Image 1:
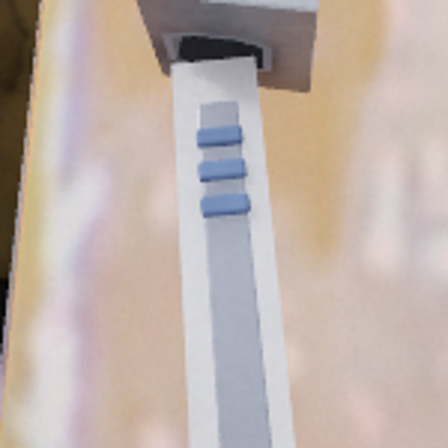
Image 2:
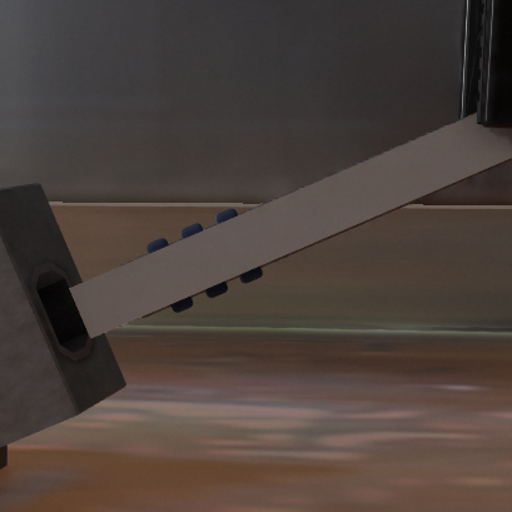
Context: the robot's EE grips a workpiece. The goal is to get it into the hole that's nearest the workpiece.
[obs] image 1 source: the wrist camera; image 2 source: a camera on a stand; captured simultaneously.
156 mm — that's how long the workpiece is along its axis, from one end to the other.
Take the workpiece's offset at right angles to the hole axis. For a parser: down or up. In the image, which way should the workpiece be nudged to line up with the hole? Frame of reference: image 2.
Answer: up

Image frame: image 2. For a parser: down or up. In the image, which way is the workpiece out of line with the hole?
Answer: down

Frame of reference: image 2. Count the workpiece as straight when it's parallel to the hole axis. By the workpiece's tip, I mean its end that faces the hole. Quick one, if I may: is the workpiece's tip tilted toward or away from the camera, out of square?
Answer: Toward

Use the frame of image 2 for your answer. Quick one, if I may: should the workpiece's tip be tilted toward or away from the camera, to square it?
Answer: Away
